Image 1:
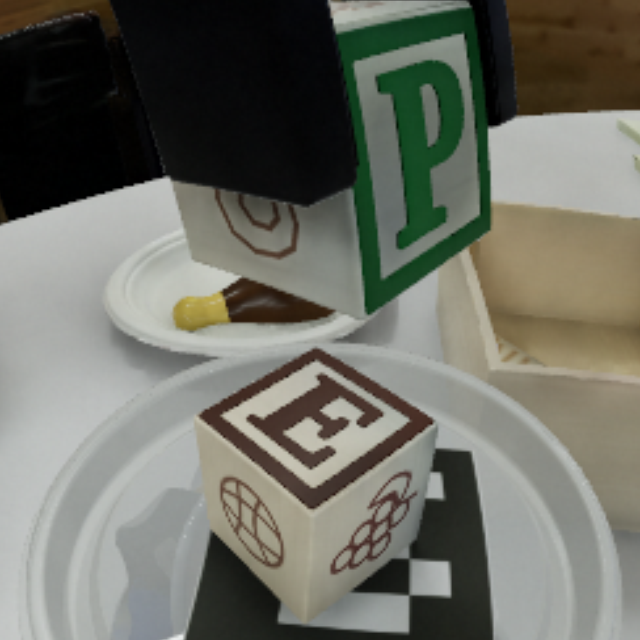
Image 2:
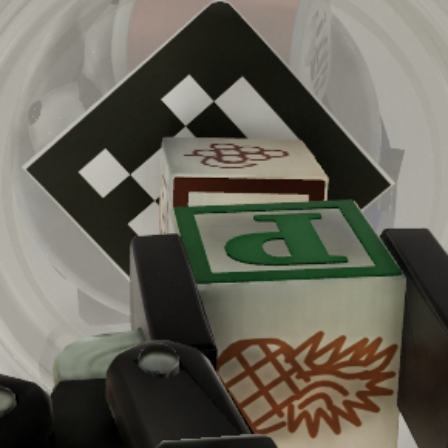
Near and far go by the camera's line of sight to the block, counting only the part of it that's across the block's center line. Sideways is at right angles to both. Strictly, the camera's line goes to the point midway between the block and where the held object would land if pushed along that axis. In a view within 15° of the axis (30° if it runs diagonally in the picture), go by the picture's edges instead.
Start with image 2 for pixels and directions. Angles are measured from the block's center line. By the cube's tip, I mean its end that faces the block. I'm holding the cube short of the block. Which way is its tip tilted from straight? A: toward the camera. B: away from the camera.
A
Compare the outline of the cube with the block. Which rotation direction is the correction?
Clockwise
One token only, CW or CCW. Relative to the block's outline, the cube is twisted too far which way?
CCW
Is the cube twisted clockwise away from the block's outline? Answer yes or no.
No
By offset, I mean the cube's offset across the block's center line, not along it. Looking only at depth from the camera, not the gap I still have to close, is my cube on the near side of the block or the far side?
It's on the near side.
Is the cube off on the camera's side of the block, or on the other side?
the camera's side
